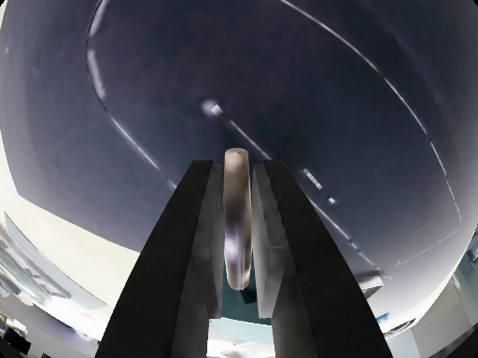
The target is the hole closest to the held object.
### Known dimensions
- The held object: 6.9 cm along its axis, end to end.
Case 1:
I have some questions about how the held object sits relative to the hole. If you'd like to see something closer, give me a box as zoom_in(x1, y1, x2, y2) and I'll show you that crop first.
zoom_in(170, 210, 280, 320)
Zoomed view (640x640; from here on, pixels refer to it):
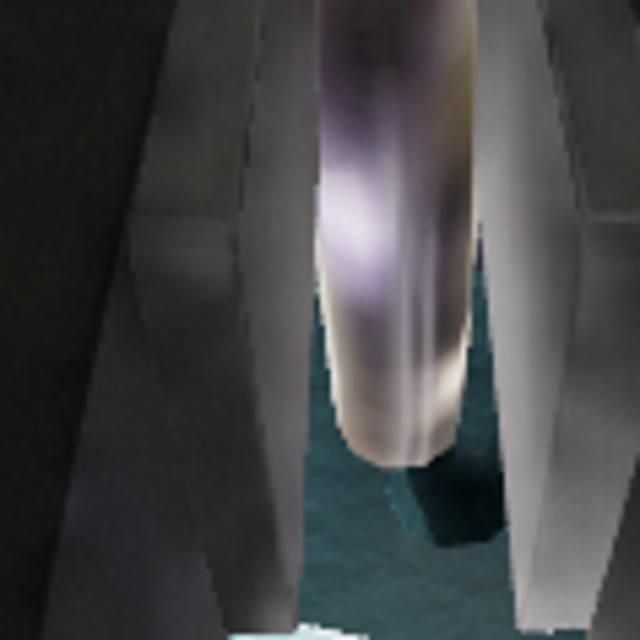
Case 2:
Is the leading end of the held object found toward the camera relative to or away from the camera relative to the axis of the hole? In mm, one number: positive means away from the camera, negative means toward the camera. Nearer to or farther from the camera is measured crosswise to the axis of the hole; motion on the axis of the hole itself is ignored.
2.8
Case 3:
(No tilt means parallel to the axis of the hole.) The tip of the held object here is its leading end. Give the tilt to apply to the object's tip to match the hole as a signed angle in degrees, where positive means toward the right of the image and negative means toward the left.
+9°
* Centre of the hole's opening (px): (459,483)
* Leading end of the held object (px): (399,416)
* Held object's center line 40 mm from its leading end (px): (393,101)
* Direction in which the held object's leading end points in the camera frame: [0.01, 0.85, 0.53]
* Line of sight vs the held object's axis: 29 degrees
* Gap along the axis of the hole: 11.3 mm
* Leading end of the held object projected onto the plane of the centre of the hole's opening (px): (419,469)
